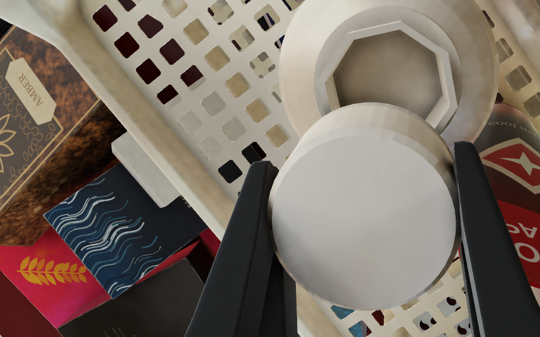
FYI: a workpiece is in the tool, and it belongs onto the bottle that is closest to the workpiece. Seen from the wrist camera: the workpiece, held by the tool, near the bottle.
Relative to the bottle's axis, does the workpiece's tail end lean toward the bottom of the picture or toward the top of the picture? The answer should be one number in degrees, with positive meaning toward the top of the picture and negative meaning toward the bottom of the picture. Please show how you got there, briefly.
Leading end at [371, 187]
20 mm back along its center line: [363, 221]
If it were straight, that would be at [368, 218]
The difference has a component of 2.8 px toward the bottom of the picture
At about 5.56 px/mm, that's 2.8 / 5.56 = 0.5 mm
Its tail end leans asin(0.5 / 20) = 1° that way, so its leading end points toward the top of the picture
Final answer: -1
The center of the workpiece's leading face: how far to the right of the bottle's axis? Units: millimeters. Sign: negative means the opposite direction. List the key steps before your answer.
Leading end at [371, 187], bottle at [387, 94]
Gap along the axis ≈ 4.9 mm
Pushed straight on, it lands at [372, 180]
Its miss has a component of 13.9 px left
Scale that way ≈ 4.89 px/mm
Offset = 13.9 / 4.89 = 2.8 mm
Final answer: -2.8
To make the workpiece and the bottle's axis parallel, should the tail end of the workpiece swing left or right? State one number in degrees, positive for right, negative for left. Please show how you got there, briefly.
Leading end at [371, 187]
20 mm back along its center line: [363, 221]
If it were straight, that would be at [368, 218]
The difference has a component of 4.6 px left
At about 5.87 px/mm, that's 4.6 / 5.87 = 0.8 mm
Its tail end leans asin(0.8 / 20) = 2° that way, so its leading end points right
Final answer: 2
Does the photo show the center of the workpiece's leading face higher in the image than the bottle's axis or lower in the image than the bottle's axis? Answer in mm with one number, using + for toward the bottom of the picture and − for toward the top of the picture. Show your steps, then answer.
Leading end at [371, 187], bottle at [387, 94]
Gap along the axis ≈ 4.9 mm
Pushed straight on, it lands at [372, 180]
Its miss has a component of 86.3 px toward the bottom of the picture
Scale that way ≈ 4.8 px/mm
Offset = 86.3 / 4.8 = 18.0 mm
Final answer: 18.0
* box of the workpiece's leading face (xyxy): [287, 102, 457, 265]
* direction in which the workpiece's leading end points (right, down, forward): [0.09, -0.29, 0.95]
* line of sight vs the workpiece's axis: 17 deg
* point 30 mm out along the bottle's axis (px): [386, 119]
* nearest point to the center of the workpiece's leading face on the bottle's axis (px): [387, 97]
